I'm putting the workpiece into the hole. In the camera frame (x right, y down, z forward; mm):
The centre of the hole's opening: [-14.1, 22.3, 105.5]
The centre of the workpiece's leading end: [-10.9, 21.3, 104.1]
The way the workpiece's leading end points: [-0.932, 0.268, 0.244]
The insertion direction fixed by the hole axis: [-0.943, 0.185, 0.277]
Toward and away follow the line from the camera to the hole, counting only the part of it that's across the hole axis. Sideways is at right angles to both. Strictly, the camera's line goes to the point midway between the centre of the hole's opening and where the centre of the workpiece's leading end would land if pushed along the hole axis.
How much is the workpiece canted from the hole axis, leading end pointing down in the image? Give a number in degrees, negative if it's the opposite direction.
+5
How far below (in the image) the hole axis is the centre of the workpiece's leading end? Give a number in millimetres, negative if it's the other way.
0
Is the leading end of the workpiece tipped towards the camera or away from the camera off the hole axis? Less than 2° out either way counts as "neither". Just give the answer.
neither
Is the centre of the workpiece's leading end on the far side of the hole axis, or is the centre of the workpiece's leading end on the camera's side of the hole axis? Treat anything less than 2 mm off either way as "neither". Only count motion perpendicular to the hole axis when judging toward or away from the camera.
neither
